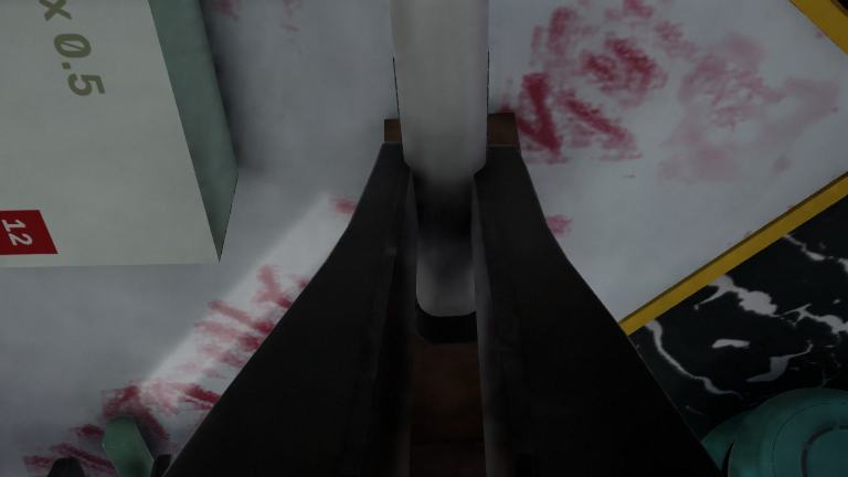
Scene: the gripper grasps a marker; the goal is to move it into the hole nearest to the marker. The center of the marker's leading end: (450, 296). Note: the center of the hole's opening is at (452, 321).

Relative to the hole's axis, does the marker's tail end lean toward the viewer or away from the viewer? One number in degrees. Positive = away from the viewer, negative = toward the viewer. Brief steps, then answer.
If it were straight, the marker would be seen about 42° from end-on
It's seen about 29° from end-on
Its tail end leans 42 - 29 = 13° toward the viewer, so its leading end points away from the viewer
Final answer: -13

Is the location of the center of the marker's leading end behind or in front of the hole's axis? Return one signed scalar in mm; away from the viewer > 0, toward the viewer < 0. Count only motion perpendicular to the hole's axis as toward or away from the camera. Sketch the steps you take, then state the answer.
Leading end at (450, 296), hole at (452, 321)
Gap along the axis ≈ 1.2 mm
Pushed straight in, it lands at (450, 300)
Its miss has a component of 20.3 px away from the viewer
Scale that way ≈ 3.85 px/mm
Offset = 20.3 / 3.85 = 5.3 mm
Final answer: 5.3

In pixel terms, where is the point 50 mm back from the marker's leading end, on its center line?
(444, 139)

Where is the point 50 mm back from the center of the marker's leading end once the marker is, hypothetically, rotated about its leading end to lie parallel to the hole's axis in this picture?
(442, 92)
